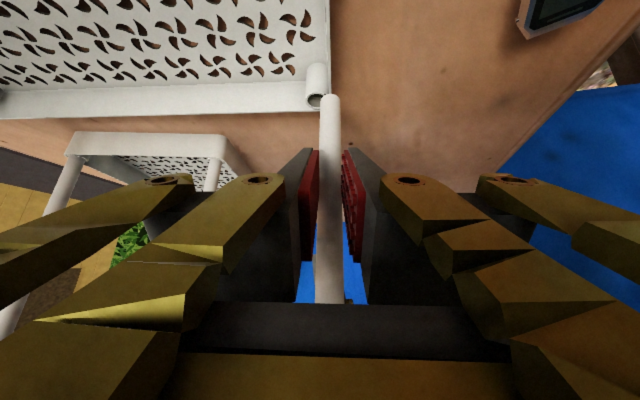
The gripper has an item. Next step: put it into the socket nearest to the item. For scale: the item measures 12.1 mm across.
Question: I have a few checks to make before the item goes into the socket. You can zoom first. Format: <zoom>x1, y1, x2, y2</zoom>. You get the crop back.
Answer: <zoom>280, 50, 400, 170</zoom>
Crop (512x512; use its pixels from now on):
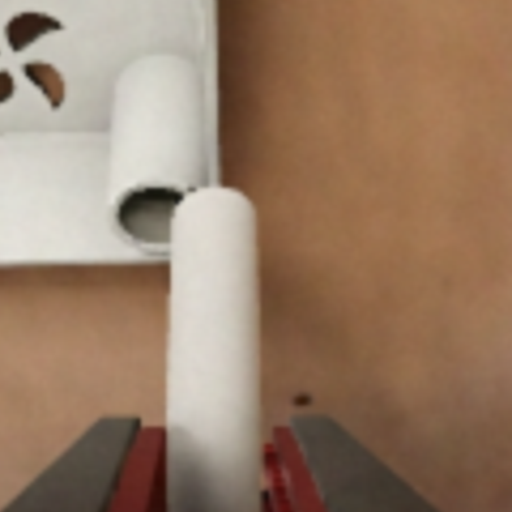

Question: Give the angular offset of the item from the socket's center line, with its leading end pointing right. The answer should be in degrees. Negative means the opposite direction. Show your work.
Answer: Leading end at (214, 220)
30 mm back along its center line: (213, 390)
If it were straight, that would be at (212, 403)
The difference has a component of 0.6 px right
At about 7.53 px/mm, that's 0.6 / 7.53 = 0.1 mm
Its back end leans asin(0.1 / 30) = 0° that way
Answer: 0

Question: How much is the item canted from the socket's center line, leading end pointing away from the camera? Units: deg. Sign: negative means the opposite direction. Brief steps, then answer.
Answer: Leading end at (214, 220)
30 mm back along its center line: (213, 390)
If it were straight, that would be at (212, 403)
The difference has a component of 12.0 px towards the camera
At about 4.16 px/mm, that's 12.0 / 4.16 = 2.9 mm
Its back end leans asin(2.9 / 30) = 6° that way, so its leading end points away from the camera
Answer: +6

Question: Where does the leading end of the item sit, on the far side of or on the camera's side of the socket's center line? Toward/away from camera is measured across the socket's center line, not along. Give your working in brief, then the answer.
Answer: Leading end at (214, 220), socket at (158, 219)
Gap along the axis ≈ 8.5 mm
Pushed straight in, it lands at (215, 173)
Its miss has a component of 46.9 px towards the camera
Scale that way ≈ 4.99 px/mm
Offset = 46.9 / 4.99 = 9.4 mm
Answer: Camera's side

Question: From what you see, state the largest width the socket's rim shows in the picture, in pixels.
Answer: 79

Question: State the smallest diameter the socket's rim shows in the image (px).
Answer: 58
